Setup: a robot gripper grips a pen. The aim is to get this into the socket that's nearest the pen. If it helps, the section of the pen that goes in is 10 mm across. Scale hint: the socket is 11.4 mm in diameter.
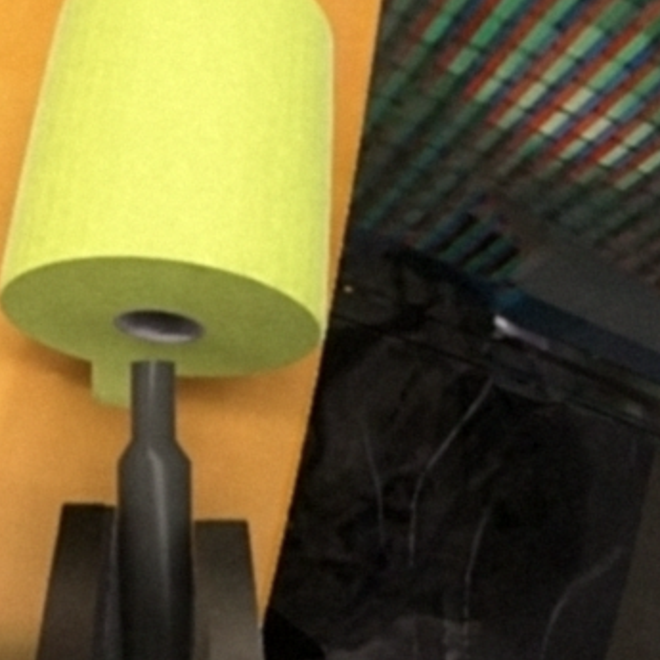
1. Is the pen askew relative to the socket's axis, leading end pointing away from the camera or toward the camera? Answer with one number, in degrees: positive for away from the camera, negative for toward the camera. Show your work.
If it were straight, the pen would be seen about 72° from end-on
It's seen about 84° from end-on
Its rear end leans 84 - 72 = 12° away from the camera, so its leading end points toward the camera
Answer: -12
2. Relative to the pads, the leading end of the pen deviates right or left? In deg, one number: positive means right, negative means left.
0
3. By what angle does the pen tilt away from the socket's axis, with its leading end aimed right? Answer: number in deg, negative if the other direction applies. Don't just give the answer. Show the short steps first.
Leading end at (152, 362)
30 mm back along its center line: (154, 590)
If it were straight, that would be at (125, 592)
The difference has a component of 29.7 px right
At about 7.81 px/mm, that's 29.7 / 7.81 = 3.8 mm
Its rear end leans asin(3.8 / 30) = 7° that way, so its leading end points left
Answer: -7
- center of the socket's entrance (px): (159, 327)
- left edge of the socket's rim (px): (116, 321)
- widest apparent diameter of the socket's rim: 86 px
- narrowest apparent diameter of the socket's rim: 30 px
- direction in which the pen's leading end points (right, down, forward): [-0.01, -1.00, 0.01]
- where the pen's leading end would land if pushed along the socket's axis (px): (157, 325)
